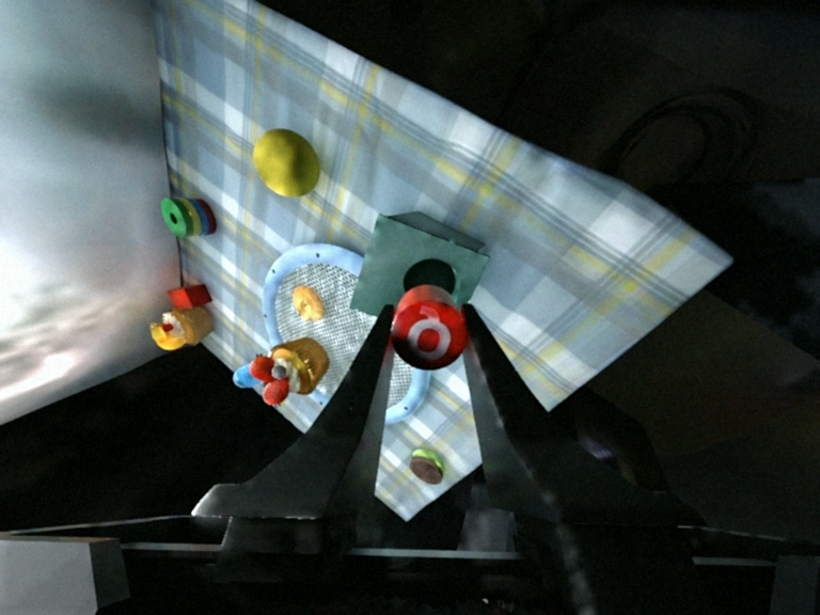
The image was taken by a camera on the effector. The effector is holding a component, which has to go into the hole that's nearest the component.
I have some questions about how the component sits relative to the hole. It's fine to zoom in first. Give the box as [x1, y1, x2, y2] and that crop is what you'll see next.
[340, 220, 510, 390]
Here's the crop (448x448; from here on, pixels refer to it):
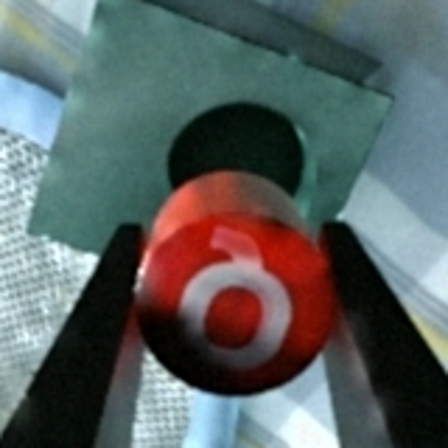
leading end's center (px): (229, 248)
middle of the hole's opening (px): (239, 180)
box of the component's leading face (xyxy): [151, 170, 308, 320]
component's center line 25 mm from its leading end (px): (234, 300)
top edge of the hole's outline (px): (241, 102)
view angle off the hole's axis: 13°
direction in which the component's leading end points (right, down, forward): [0.04, -0.29, 0.96]
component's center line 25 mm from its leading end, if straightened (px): (237, 299)
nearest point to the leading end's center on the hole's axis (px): (245, 202)
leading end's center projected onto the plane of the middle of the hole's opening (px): (225, 220)
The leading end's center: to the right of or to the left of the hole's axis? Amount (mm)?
left, 2.7 mm
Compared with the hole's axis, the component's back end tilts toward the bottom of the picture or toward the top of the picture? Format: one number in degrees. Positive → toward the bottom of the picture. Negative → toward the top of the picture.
0
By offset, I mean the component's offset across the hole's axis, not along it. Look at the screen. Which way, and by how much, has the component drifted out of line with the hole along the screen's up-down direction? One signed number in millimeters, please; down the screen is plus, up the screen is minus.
+8.7 mm
